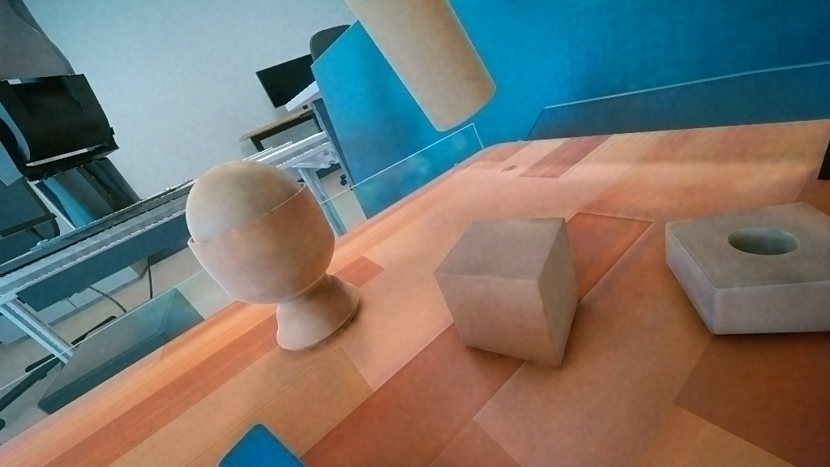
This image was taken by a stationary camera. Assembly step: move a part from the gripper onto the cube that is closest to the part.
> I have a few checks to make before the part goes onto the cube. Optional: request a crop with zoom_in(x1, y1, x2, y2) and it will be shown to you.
zoom_in(360, 0, 770, 410)
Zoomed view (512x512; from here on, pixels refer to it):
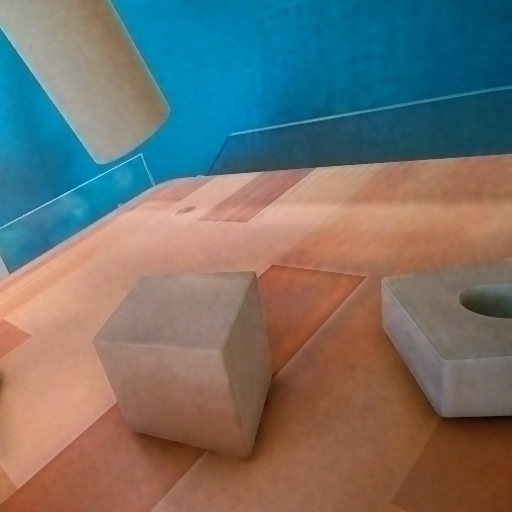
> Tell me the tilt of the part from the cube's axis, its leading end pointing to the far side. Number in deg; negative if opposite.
8.9
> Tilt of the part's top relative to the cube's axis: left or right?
Left
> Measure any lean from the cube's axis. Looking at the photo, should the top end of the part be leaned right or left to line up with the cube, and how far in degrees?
Right, 15.0°
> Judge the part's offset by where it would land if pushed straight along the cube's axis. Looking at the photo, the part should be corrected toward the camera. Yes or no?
No
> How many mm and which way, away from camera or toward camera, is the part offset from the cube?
2 mm toward the camera.
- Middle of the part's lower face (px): (131,136)
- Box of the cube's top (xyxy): [89, 269, 256, 352]
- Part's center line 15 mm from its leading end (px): (82,58)
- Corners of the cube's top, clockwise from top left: (140,274), (256,269), (222,352), (89,340)
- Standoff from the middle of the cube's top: 38 mm
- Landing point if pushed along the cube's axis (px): (181,308)
